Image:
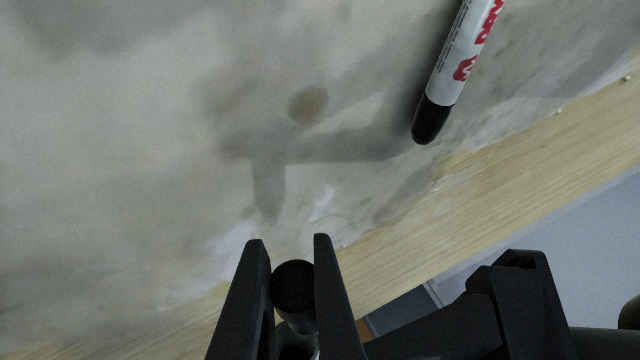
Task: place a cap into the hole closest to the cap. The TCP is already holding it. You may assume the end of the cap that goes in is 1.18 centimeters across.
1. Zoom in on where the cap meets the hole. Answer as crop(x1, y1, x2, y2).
crop(210, 190, 380, 360)
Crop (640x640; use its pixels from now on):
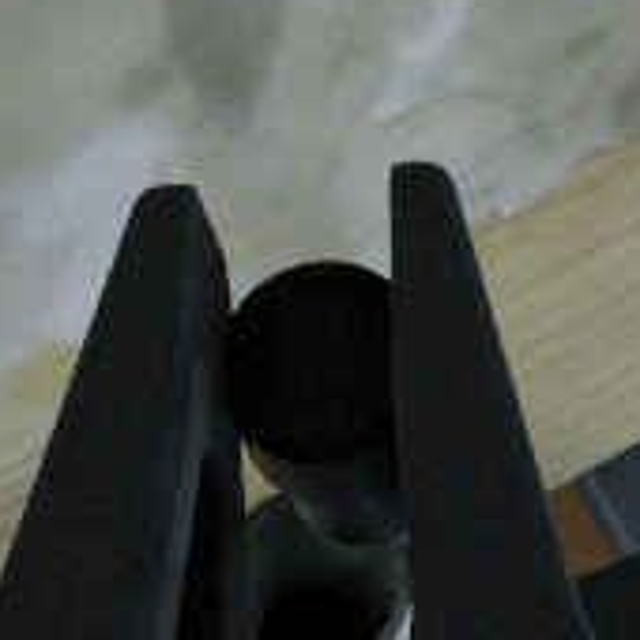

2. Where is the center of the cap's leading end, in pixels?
(368, 467)

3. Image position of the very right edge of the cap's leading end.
(449, 463)

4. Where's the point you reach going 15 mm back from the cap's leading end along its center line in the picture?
(339, 401)

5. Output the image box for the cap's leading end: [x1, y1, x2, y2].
[288, 389, 449, 549]

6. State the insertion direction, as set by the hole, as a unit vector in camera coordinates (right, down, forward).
[-0.03, 0.58, 0.81]

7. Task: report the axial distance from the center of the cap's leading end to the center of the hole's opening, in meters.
0.0012 m

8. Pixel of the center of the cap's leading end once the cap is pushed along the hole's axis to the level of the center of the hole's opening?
(368, 474)

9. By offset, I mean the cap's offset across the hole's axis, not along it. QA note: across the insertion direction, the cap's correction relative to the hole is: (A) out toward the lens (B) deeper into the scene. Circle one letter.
A

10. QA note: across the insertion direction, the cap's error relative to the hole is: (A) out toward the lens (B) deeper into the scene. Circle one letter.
B

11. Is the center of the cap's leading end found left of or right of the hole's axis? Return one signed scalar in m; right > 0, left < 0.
0.0039

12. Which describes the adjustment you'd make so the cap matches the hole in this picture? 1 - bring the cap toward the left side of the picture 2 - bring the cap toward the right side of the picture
1

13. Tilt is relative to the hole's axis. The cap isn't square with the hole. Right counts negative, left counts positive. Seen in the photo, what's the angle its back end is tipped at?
8°

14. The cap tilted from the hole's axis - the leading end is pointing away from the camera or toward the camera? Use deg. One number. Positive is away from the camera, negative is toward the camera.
4

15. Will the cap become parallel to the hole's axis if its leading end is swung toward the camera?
yes

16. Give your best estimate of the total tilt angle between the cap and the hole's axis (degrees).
9 degrees
